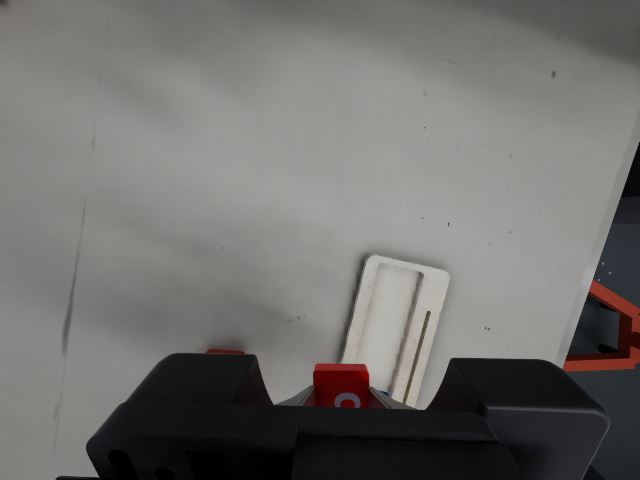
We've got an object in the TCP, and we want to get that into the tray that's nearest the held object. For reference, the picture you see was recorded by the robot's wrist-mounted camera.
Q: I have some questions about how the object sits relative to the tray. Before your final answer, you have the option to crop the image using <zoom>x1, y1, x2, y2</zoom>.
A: <zoom>200, 200, 480, 480</zoom>
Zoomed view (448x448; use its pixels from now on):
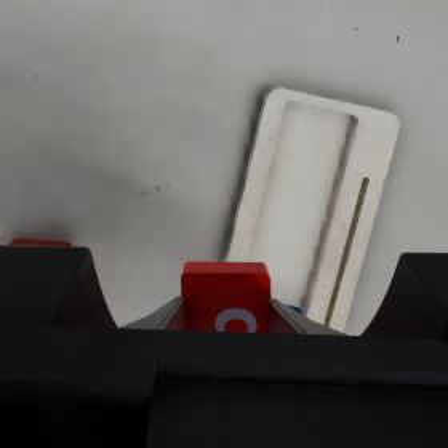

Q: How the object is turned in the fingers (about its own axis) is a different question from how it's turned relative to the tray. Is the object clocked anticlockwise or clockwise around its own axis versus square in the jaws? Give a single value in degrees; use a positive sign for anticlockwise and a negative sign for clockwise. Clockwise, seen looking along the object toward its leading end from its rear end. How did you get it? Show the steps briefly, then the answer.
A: Across its leading end, its midline runs from (183, 304) to (268, 305)
Square in the fingers, that would run from (183, 303) to (268, 306)
So it's rolled about 1° anticlockwise
Answer: 1

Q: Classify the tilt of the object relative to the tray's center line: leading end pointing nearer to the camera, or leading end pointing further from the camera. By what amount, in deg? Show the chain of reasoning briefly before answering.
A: Leading end at (225, 304)
10 mm back along its center line: (226, 320)
If it were straight, that would be at (226, 324)
The difference has a component of 3.4 px nearer to the camera
At about 2.75 px/mm, that's 3.4 / 2.75 = 1.2 mm
Its rear end leans asin(1.2 / 10) = 7° that way, so its leading end points further from the camera
Answer: 7 degrees further

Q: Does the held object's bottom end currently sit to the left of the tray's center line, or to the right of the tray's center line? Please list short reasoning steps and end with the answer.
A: Leading end at (225, 304), tray at (295, 214)
Gap along the axis ≈ 42.4 mm
Pushed straight in, it lands at (223, 244)
Its miss has a component of 76.3 px to the left
Scale that way ≈ 2.13 px/mm
Offset = 76.3 / 2.13 = 35.8 mm
Answer: Left

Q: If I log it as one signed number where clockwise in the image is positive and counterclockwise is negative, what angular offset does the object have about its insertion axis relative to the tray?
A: -14°

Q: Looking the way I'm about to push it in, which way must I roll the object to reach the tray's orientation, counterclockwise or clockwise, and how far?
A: Clockwise, 14°.

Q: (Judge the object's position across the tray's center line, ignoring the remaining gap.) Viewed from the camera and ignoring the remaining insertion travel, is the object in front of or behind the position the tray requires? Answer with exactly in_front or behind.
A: behind

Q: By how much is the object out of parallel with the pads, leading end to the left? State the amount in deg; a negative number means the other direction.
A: 0

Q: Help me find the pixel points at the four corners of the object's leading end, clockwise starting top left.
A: (182, 260), (267, 261), (269, 349), (184, 348)

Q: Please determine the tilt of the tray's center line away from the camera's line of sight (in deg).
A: 27

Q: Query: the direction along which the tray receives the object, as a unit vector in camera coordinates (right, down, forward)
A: [0.06, -0.08, 0.99]

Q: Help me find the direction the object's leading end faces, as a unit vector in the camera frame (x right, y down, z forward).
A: [0.06, 0.04, 1.00]

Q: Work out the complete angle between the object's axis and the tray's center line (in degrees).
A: 7
